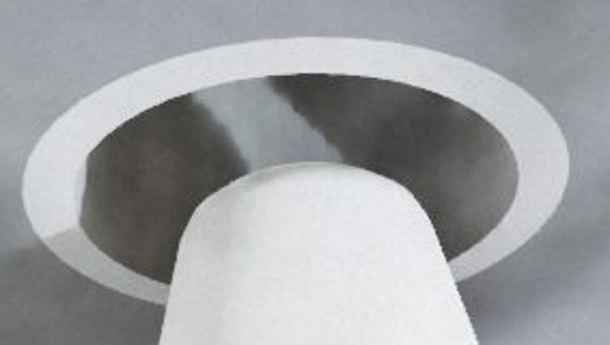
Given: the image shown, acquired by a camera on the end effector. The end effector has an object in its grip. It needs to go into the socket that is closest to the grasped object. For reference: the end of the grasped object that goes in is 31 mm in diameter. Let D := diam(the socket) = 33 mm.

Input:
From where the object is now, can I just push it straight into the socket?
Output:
Yes. It's lined up and straight, so slide it straight in.
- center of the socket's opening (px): (295, 205)
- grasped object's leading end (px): (302, 205)
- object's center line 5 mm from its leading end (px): (308, 267)
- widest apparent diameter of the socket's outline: 446 px
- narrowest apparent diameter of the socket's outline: 224 px
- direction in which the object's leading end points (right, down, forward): [-0.05, -0.83, 0.55]
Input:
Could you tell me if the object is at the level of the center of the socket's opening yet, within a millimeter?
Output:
yes
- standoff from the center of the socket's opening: 0.3 mm
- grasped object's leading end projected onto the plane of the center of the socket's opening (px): (302, 202)
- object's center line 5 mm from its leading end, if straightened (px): (307, 267)
